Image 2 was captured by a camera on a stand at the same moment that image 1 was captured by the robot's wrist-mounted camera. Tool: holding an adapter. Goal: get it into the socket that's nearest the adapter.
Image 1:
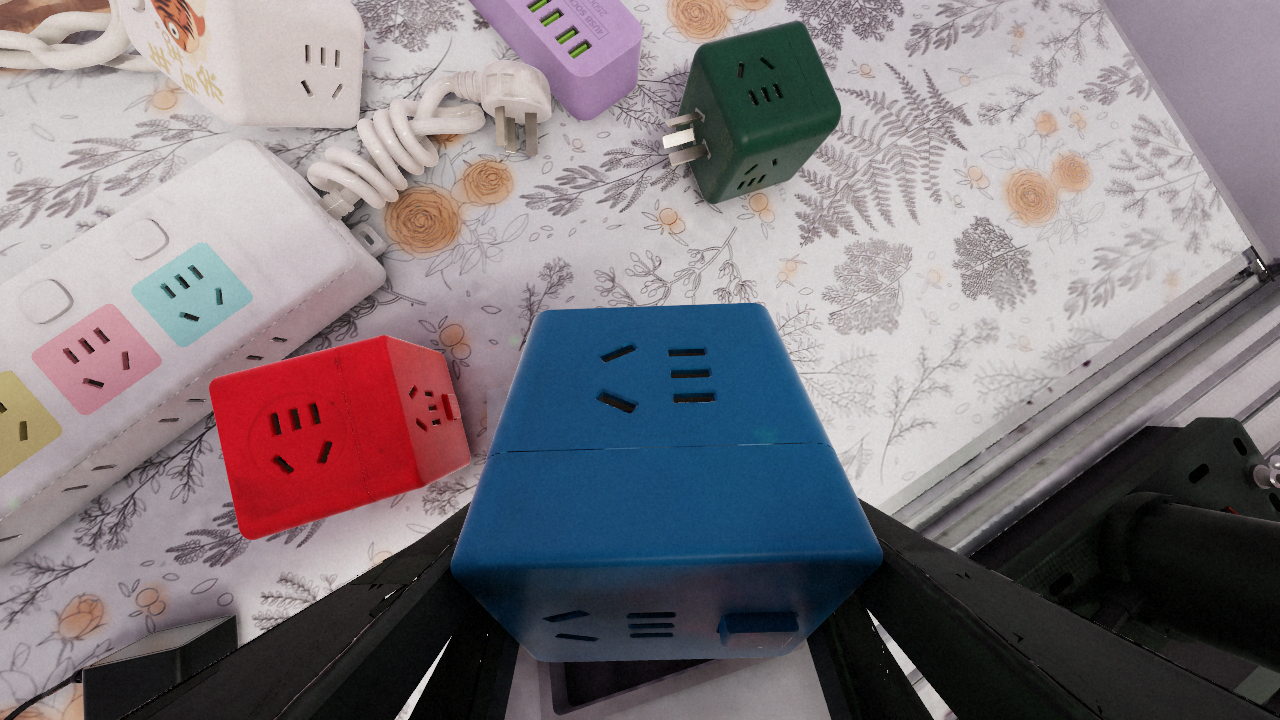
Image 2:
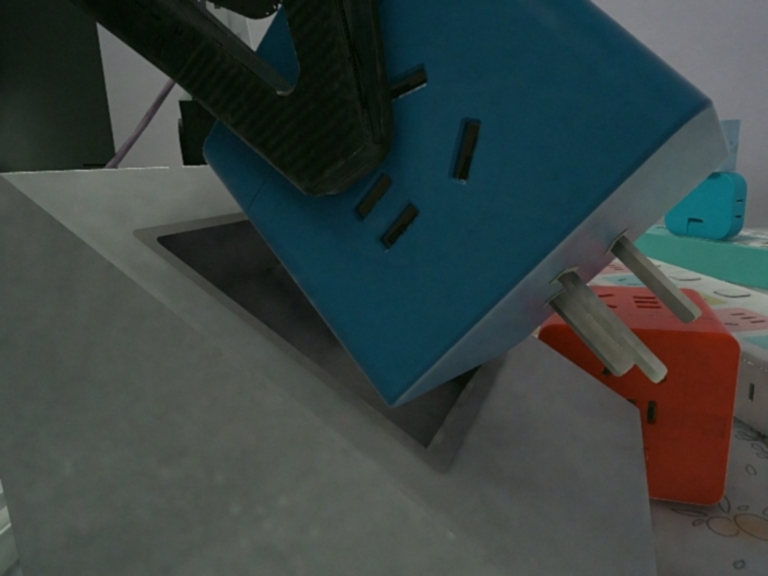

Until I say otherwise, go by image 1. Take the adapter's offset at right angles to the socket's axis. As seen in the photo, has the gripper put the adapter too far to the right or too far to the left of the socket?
It has put it too far to the right.

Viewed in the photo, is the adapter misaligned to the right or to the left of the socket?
Right

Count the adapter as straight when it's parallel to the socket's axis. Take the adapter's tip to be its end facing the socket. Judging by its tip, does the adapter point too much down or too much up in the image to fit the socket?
down

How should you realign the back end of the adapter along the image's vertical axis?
Tilt it down

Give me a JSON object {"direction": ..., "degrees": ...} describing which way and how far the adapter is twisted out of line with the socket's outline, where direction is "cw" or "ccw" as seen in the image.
{"direction": "cw", "degrees": 13.4}

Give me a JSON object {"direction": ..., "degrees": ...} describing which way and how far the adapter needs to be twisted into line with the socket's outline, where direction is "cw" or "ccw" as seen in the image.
{"direction": "ccw", "degrees": 13.4}

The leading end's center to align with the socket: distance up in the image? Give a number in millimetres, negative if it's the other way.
-1
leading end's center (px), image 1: (656, 533)
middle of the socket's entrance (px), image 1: (645, 545)
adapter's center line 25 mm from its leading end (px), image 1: (656, 488)
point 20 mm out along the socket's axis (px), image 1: (643, 529)
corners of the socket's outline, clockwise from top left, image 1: (533, 476), (707, 430), (792, 636), (553, 717)
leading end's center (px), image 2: (374, 265)
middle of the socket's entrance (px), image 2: (359, 296)
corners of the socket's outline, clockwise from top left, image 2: (151, 237), (317, 206), (502, 336), (433, 454)
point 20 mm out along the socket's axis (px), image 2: (403, 221)
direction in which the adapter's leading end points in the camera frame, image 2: [-0.59, 0.67, 0.46]
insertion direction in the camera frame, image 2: [-0.48, 0.79, 0.39]
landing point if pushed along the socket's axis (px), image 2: (354, 300)
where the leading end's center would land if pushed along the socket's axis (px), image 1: (657, 541)

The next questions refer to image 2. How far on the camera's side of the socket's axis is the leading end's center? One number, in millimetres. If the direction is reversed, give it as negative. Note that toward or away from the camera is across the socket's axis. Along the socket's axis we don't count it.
+4

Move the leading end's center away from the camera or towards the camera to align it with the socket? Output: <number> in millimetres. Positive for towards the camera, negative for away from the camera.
-4

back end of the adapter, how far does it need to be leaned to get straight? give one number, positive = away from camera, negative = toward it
+5.5°

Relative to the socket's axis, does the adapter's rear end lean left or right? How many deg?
8.9° right
